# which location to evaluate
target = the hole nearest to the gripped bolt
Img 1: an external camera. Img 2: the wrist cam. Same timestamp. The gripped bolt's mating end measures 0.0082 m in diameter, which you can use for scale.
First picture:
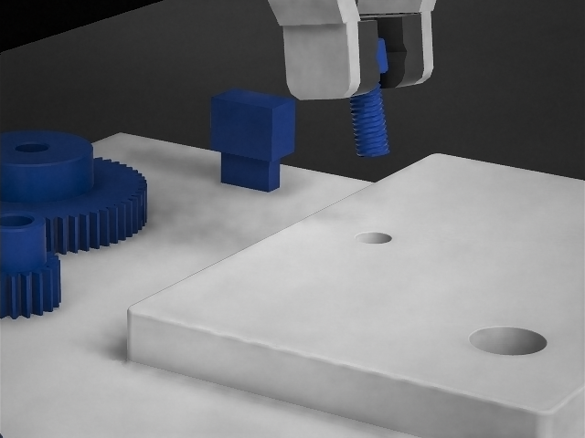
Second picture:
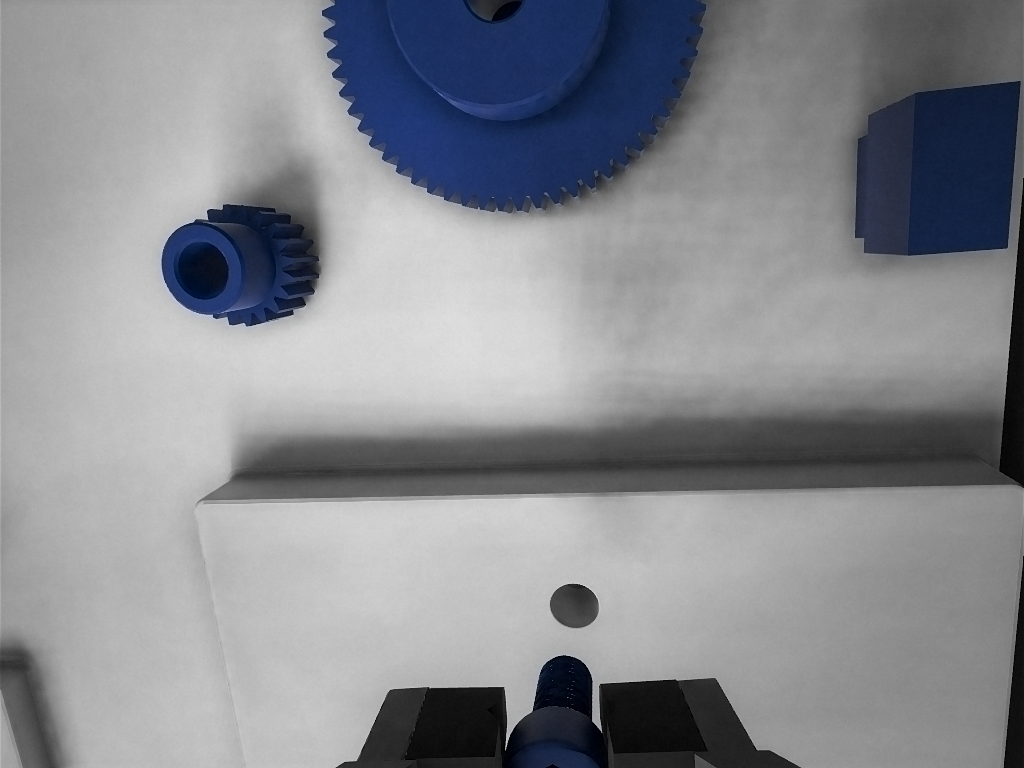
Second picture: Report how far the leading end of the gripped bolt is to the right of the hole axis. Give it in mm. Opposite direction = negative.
0
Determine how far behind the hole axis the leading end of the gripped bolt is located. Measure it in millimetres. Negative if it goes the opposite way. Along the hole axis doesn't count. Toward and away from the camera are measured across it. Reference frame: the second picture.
-1
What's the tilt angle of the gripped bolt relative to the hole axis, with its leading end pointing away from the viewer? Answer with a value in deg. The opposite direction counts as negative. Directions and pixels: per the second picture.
12
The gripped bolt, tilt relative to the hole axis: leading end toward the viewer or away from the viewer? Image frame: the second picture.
Away
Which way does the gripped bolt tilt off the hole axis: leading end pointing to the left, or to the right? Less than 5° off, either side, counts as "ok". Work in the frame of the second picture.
ok
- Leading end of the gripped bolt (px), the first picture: (373, 154)
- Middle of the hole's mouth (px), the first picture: (373, 237)
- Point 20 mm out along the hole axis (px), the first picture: (375, 160)
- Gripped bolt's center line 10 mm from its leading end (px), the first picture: (367, 114)
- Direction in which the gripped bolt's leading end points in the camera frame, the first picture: [0.14, 0.97, 0.18]
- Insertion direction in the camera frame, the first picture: [-0.02, 0.95, 0.32]
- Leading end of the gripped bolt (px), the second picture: (565, 680)
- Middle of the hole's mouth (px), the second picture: (574, 606)
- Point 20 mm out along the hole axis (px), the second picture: (567, 676)
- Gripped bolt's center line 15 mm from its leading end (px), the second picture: (560, 733)
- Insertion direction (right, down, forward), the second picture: [0.15, -0.22, 0.96]
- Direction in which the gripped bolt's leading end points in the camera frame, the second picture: [0.13, -0.01, 0.99]
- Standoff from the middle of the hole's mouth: 22 mm
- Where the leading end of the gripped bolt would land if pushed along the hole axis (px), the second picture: (573, 603)
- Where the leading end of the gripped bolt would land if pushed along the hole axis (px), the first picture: (370, 237)
